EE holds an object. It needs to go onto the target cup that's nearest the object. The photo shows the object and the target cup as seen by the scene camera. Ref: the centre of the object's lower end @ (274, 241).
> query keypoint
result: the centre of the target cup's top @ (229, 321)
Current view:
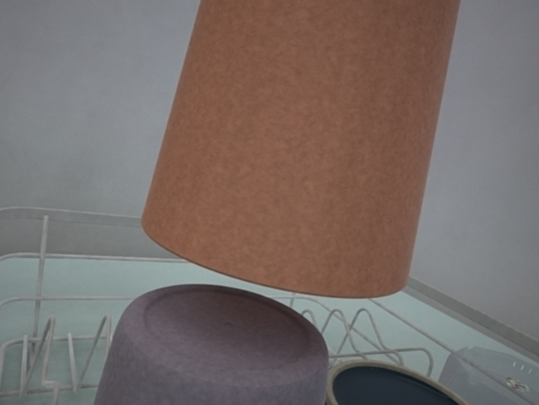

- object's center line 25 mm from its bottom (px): (291, 168)
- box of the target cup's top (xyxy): [122, 281, 328, 383]
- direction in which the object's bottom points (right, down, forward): [-0.22, 0.96, 0.15]
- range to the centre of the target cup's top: 12.7 cm
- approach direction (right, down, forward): [-0.21, 0.97, 0.14]
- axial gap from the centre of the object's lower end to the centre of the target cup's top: 21 mm
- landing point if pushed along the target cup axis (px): (261, 300)
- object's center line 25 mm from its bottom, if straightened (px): (291, 168)
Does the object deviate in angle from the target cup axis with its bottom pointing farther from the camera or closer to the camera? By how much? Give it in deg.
1 degree farther
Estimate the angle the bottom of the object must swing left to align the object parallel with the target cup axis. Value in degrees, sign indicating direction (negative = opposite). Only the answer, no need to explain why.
0
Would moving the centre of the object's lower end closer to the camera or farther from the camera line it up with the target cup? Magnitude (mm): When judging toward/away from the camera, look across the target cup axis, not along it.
21 mm closer
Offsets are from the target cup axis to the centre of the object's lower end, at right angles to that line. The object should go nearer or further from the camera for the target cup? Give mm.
Nearer, 21 mm.
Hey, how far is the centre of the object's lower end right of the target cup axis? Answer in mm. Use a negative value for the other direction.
+9
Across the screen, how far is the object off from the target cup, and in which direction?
9 mm to the right
